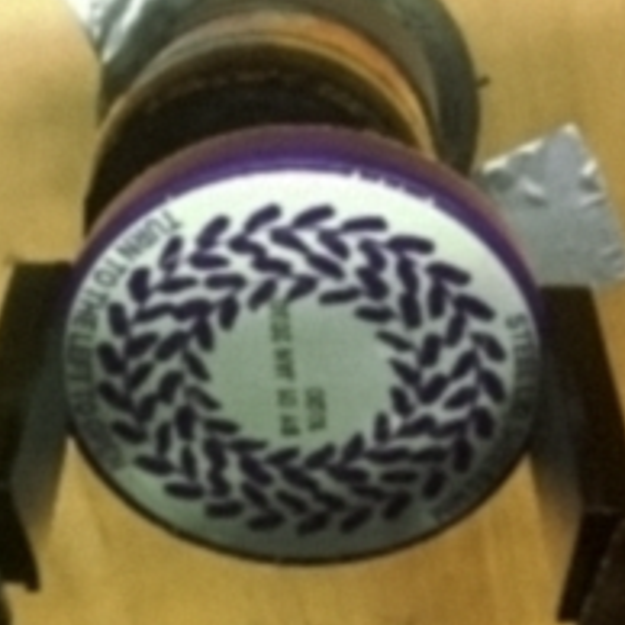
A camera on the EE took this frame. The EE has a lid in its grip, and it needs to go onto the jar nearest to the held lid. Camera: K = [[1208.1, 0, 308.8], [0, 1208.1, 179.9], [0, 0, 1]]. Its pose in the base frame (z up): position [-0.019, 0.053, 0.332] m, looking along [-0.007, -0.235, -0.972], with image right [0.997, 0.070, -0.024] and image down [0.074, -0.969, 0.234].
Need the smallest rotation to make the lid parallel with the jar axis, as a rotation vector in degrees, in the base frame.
[-13, -1, 0]
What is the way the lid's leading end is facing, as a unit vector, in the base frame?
[-0.02, 0.23, -0.97]
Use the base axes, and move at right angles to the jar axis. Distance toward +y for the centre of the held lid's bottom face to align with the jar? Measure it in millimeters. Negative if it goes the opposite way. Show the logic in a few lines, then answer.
Move to the right ≈ -9.9 mm, along [1.00, -0.09, 0.00]
Move away from the viewer ≈ 2.5 mm, along [-0.09, -1.00, 0.00]
y: -9.9 × -0.09 + 2.5 × -1.0 = -1.6 mm
Answer: -1.6
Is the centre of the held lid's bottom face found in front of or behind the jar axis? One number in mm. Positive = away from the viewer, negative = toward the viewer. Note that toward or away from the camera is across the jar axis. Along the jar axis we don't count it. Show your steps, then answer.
Leading end at (302, 339), jar at (250, 258)
Gap along the axis ≈ 40.7 mm
Pushed straight on, it lands at (309, 253)
Its miss has a component of 13.9 px toward the viewer
Scale that way ≈ 5.58 px/mm
Offset = 13.9 / 5.58 = 2.5 mm
Answer: -2.5
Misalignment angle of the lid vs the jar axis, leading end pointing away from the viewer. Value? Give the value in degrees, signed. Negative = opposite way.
-13
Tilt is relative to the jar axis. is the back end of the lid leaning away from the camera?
yes
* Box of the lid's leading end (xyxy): [66, 122, 541, 520]
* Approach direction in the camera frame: [0.02, -0.23, 0.97]
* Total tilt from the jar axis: 13°
